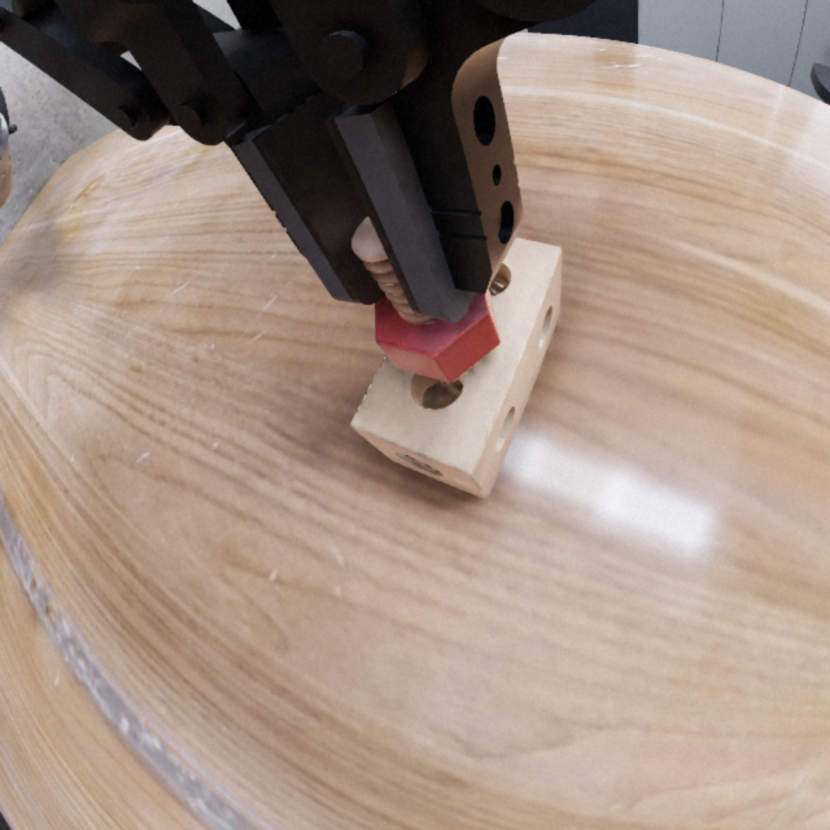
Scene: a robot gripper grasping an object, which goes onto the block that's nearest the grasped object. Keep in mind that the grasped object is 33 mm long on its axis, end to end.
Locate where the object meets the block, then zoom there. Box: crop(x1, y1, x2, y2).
crop(170, 80, 680, 590)
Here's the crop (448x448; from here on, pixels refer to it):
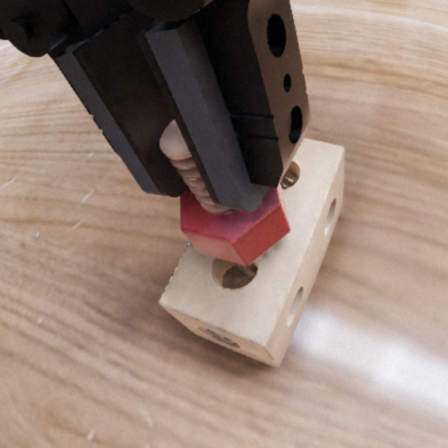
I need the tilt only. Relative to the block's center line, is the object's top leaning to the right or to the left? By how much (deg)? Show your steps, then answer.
Bottom at (242, 221)
10 mm back along its center line: (229, 198)
If it were straight, that would be at (233, 197)
The difference has a component of 4.2 px to the left
At about 4.44 px/mm, that's 4.2 / 4.44 = 0.9 mm
Its top leans asin(0.9 / 10) = 5° that way, so its bottom points to the right
Answer: 5 deg left
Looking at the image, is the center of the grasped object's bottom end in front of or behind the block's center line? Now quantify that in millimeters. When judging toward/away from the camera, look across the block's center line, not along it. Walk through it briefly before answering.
Bottom at (242, 221), block at (258, 216)
Gap along the axis ≈ 2.9 mm
Pushed straight on, it lands at (244, 227)
Its miss has a component of 5.5 px toward the viewer
Scale that way ≈ 3.25 px/mm
Offset = 5.5 / 3.25 = 1.7 mm
Answer: 1.7 mm in front
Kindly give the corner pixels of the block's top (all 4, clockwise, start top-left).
(250, 126), (345, 145), (265, 347), (155, 303)
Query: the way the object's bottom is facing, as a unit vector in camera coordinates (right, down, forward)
[0.36, 0.36, 0.86]
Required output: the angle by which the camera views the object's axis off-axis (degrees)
37
